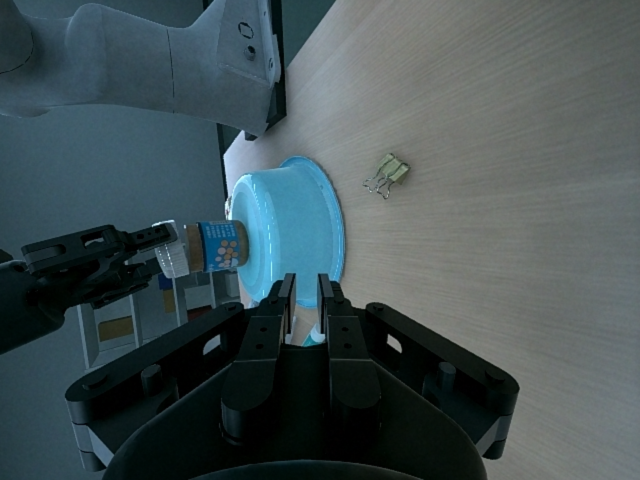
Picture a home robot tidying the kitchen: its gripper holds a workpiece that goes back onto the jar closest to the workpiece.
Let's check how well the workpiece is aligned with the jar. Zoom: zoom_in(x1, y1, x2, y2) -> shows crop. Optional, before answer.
zoom_in(120, 190, 220, 290)
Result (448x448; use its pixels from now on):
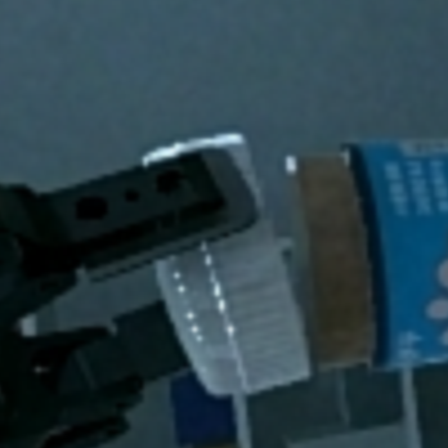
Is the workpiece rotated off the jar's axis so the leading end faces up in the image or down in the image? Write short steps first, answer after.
Leading end at (276, 256)
20 mm back along its center line: (193, 274)
If it were straight, that would be at (191, 265)
The difference has a component of 9.8 px down in the image
At about 3.69 px/mm, that's 9.8 / 3.69 = 2.7 mm
Its rear end leans asin(2.7 / 20) = 8° that way, so its leading end points up in the image
Answer: Up
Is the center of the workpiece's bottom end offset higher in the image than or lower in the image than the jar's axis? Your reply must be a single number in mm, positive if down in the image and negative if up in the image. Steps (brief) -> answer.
Leading end at (276, 256), jar at (302, 263)
Gap along the axis ≈ 6.5 mm
Pushed straight on, it lands at (302, 253)
Its miss has a component of 9.9 px up in the image
Scale that way ≈ 3.49 px/mm
Offset = 9.9 / 3.49 = 2.8 mm
Answer: -2.8
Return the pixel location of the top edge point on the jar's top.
(289, 155)
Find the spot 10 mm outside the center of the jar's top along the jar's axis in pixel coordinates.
(262, 268)
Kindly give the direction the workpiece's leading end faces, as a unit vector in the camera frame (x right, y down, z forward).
[0.81, -0.24, 0.54]
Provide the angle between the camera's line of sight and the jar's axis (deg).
86°
